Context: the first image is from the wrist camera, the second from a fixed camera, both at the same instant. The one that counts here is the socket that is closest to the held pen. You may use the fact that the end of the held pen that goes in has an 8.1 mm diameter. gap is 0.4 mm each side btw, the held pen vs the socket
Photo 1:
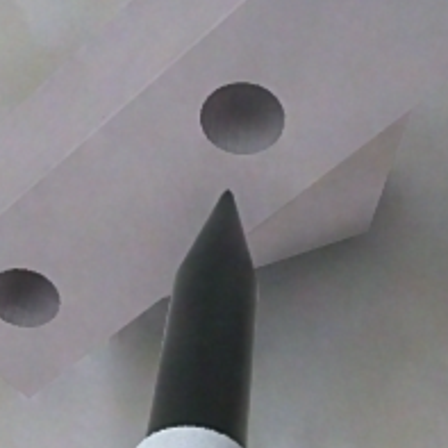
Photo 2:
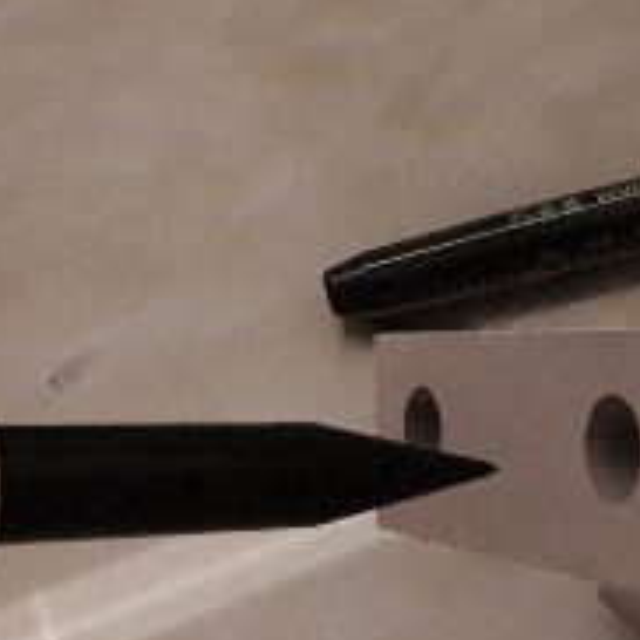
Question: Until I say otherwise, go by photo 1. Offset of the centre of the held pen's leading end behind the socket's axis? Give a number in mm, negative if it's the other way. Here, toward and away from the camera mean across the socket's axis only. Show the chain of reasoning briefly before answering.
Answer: Photo 1: leading end at (228, 190), socket at (242, 119)
Photo 2: leading end at (498, 468), socket at (612, 449)
Let g be the gap along the axis, d the offset away from photo 1's camera, and s the offset to the right in photo 1
s ≈ -0.7 mm
In photo 1 it looks 7.3 mm out along the axis: 0.53 g + 0.85 d = 7.3
In photo 2 it looks 9.2 mm out along the axis: 0.85 g + 0.43 d - 0.31 s = 9.2
Solving: g = 9.1 mm, d = 2.9 mm
Answer: 2.9
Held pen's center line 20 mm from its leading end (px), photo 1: (212, 314)
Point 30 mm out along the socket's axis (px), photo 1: (224, 298)
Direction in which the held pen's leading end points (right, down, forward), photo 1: [0.13, -0.59, 0.80]
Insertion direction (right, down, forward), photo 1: [0.12, -0.60, 0.79]
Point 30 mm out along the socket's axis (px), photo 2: (261, 465)
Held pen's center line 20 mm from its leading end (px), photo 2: (261, 476)
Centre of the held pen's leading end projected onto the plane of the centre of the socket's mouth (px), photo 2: (595, 463)
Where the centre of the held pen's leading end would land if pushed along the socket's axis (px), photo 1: (233, 141)

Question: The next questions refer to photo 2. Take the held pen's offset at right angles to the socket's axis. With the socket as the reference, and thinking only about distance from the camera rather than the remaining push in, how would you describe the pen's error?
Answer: Further from the camera than the target
